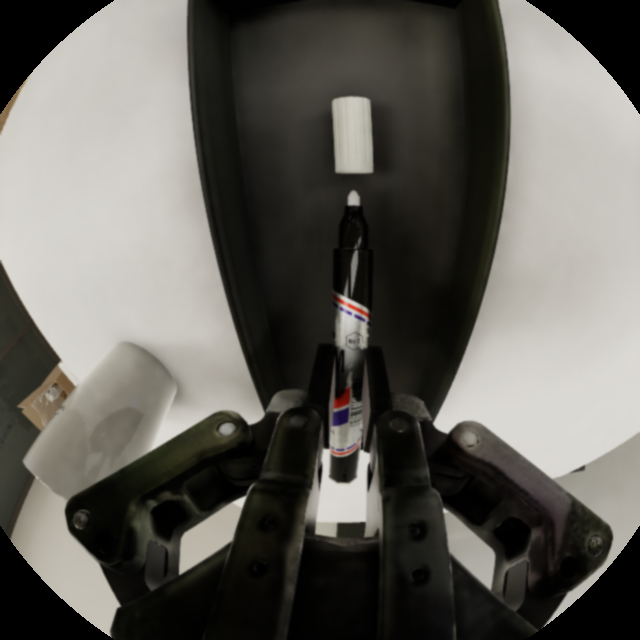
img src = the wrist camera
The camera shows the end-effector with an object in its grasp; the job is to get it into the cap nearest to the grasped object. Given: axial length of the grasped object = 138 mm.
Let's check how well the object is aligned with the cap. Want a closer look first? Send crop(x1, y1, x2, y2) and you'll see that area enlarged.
crop(300, 160, 410, 270)
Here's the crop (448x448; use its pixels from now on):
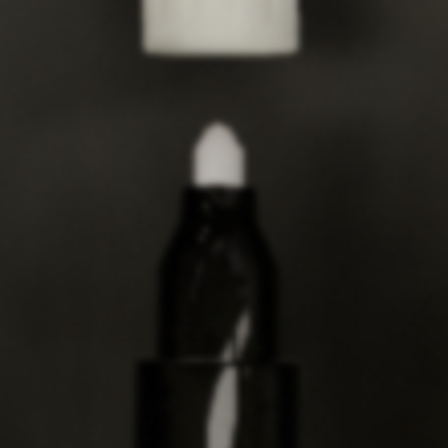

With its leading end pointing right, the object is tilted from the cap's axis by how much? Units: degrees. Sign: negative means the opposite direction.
1

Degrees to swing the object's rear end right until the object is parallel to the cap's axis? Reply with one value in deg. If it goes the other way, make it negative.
1

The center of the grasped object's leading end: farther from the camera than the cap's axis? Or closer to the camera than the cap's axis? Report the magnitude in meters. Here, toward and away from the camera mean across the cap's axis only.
Hard to tell from this view: somewhere between 0.0200 m closer and 0.0050 m farther. A closer look or another angle would help.

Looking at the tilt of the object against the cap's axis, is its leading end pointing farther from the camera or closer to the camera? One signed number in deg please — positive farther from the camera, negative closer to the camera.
18

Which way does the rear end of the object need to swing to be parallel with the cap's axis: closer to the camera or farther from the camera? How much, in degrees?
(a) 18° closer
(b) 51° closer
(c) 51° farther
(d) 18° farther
d

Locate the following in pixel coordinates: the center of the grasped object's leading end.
(218, 123)

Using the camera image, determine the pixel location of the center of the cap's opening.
(221, 51)

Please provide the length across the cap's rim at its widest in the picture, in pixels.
131 px

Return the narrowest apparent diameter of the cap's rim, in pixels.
8 px

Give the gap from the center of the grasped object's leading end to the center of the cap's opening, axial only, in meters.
0.0063 m

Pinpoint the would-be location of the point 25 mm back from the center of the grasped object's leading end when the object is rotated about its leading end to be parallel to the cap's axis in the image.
(222, 384)

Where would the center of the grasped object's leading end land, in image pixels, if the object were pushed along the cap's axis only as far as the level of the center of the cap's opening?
(216, 53)
